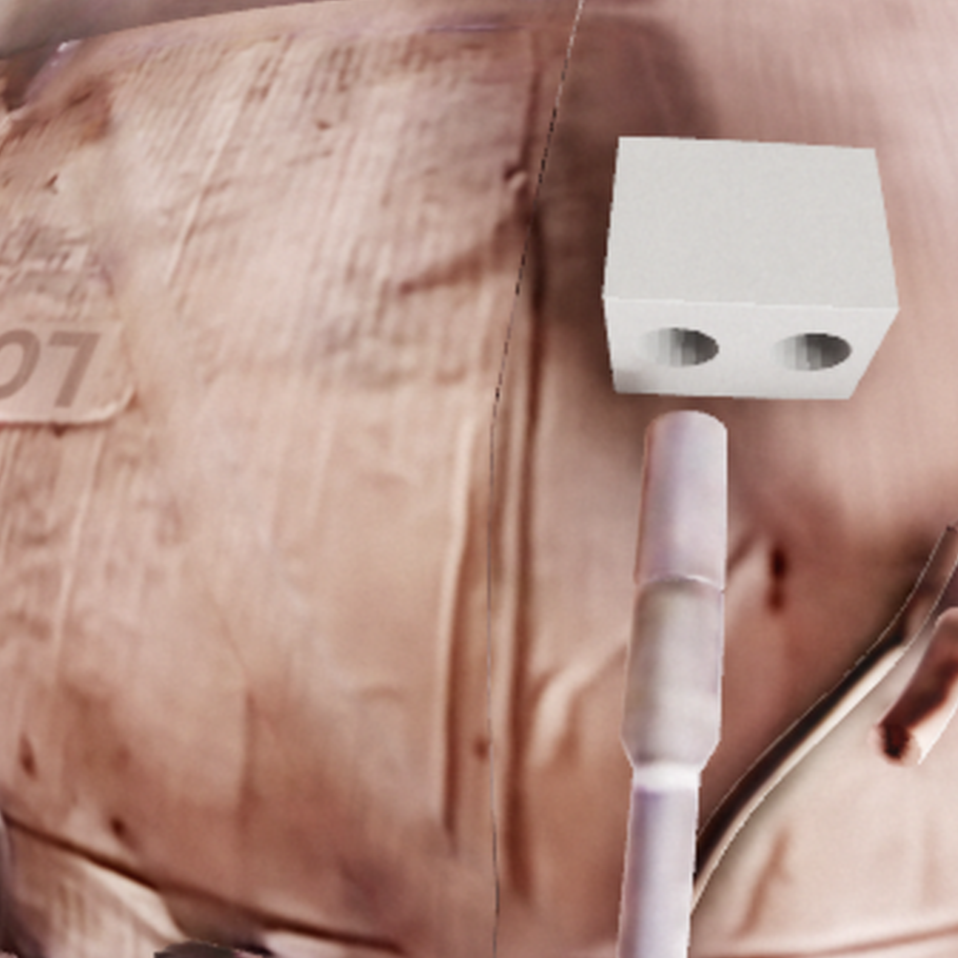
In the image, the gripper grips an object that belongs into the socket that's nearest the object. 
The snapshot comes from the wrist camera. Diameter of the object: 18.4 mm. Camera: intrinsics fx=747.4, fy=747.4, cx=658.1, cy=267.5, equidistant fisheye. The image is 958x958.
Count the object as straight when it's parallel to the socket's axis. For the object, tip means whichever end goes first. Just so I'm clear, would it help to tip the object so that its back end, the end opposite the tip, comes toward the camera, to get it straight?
No
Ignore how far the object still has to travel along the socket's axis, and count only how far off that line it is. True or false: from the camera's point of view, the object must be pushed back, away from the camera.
False
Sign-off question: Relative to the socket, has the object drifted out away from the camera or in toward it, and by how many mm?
Out away from the camera, 10.1 mm
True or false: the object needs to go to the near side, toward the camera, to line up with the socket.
True
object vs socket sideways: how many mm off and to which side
3.0 mm, right
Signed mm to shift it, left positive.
3.0 mm
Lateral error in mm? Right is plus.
3.0 mm
